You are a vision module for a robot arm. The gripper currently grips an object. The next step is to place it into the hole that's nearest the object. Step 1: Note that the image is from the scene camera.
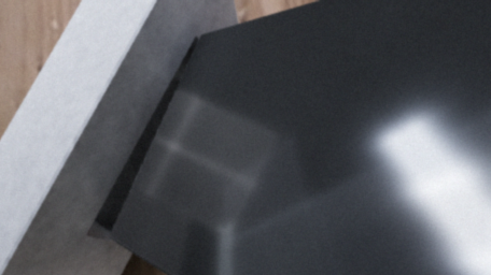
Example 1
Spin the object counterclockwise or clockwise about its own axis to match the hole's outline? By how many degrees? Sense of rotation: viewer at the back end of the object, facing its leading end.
1° clockwise
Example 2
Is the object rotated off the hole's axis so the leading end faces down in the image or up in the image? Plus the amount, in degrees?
7° down
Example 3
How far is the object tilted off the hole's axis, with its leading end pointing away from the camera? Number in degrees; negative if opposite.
6
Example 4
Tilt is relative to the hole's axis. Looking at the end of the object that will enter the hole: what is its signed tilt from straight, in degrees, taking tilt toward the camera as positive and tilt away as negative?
-6°
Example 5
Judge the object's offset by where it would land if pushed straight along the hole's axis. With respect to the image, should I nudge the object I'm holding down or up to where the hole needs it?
down
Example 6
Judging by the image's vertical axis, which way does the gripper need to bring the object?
Down
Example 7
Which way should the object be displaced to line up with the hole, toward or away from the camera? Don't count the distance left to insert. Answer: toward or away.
away
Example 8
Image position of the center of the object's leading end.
[170, 146]
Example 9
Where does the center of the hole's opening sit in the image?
[159, 149]
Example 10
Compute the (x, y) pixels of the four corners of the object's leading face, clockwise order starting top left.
[197, 34], [220, 77], [145, 247], [105, 235]
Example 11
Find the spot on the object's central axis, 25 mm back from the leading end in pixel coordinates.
[247, 155]
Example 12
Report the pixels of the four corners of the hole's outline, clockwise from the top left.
[196, 34], [214, 84], [128, 245], [85, 235]
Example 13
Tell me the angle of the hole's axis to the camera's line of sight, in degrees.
53
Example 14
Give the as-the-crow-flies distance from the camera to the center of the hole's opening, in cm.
7.9 cm
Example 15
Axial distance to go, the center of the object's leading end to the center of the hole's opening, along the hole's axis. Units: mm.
5.0 mm
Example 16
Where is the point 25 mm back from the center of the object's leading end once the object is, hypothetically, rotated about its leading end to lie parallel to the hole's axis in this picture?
[246, 168]
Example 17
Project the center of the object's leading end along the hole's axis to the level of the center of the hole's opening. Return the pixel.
[158, 142]
